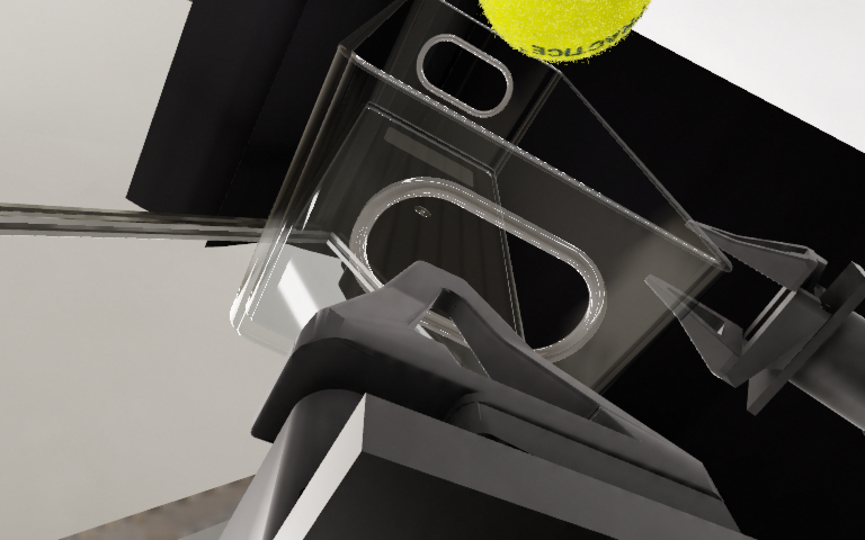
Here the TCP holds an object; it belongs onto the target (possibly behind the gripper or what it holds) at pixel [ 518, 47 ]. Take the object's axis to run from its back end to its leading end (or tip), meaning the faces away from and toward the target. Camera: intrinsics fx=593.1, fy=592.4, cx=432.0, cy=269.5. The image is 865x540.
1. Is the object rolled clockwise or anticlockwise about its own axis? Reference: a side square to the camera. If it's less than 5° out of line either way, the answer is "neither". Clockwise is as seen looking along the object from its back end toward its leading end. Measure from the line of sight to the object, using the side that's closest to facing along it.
clockwise

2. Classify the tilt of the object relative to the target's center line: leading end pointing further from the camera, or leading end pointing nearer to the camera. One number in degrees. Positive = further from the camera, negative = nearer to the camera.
-3

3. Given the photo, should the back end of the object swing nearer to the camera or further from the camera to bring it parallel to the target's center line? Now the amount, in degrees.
3° nearer
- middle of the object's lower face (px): (508, 65)
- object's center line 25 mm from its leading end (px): (475, 121)
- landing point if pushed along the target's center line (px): (518, 47)
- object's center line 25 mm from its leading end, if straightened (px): (475, 122)
